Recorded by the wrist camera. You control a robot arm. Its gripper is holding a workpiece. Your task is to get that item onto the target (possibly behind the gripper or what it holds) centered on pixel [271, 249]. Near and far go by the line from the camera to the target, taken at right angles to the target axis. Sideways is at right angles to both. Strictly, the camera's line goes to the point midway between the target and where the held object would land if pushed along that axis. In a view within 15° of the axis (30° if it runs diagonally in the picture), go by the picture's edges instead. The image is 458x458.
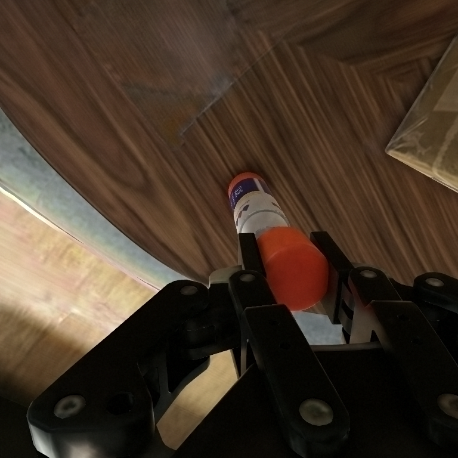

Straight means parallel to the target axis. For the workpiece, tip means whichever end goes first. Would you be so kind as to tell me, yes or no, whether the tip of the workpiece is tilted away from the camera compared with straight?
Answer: Yes
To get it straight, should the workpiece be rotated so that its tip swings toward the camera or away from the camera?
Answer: Toward the camera
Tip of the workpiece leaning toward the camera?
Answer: No
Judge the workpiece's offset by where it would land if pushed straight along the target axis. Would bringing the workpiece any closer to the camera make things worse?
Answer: Yes
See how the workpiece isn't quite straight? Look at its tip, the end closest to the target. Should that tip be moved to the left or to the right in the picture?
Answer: Right
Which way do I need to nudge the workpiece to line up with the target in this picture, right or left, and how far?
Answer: Left, 3.0 mm
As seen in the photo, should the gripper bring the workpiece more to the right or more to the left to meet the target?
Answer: It should bring it more to the left.
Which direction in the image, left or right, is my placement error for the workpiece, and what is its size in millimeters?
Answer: Right, 3.0 mm
